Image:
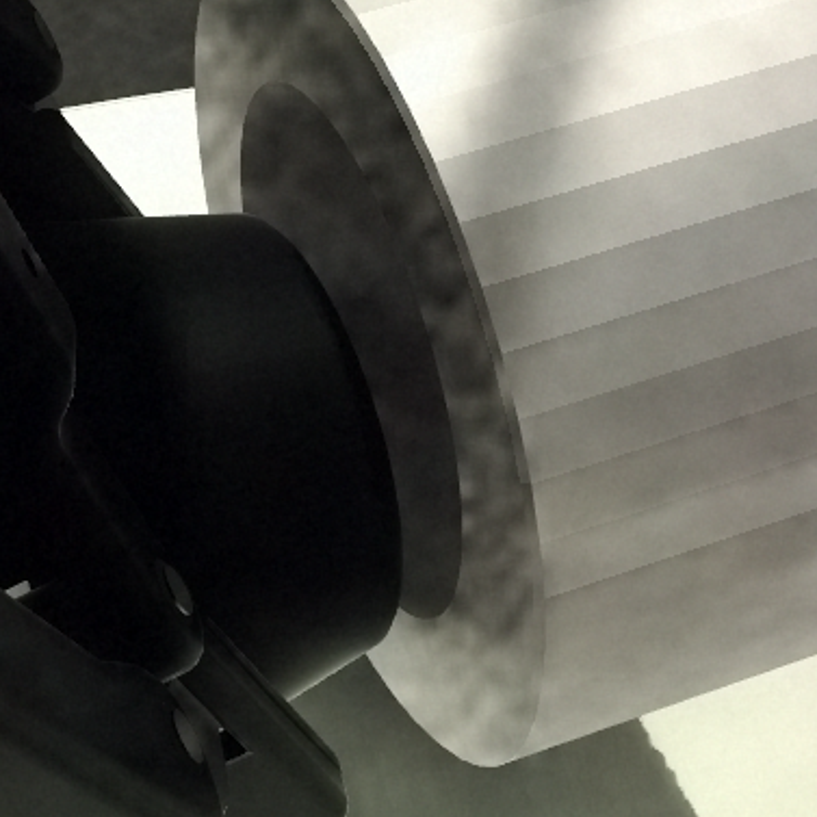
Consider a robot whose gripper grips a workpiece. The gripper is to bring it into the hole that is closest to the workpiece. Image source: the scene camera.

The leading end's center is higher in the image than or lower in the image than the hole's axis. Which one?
Lower

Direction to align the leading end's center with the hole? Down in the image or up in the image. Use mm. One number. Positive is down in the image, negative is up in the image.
-6.6

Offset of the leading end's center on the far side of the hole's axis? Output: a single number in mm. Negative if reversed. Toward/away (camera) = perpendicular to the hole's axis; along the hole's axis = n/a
+4.8

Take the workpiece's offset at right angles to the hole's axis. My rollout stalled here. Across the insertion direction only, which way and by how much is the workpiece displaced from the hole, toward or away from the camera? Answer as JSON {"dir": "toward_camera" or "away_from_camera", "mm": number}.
{"dir": "away_from_camera", "mm": 4.8}

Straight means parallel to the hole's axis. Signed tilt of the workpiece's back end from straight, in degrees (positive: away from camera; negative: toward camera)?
-3°

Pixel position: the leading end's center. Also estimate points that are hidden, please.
(306, 427)

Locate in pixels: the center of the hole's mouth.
(341, 350)

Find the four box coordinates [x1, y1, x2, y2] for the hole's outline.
[240, 81, 461, 618]

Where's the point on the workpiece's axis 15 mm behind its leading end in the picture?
(173, 468)

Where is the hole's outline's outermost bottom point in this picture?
(424, 619)

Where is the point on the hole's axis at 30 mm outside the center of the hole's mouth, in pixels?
(66, 433)

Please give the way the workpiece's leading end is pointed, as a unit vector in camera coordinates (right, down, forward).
[0.93, -0.26, 0.26]

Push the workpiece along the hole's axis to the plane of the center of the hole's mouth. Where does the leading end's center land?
(347, 414)

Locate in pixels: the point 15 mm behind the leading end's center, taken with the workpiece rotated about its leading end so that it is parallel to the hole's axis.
(171, 468)
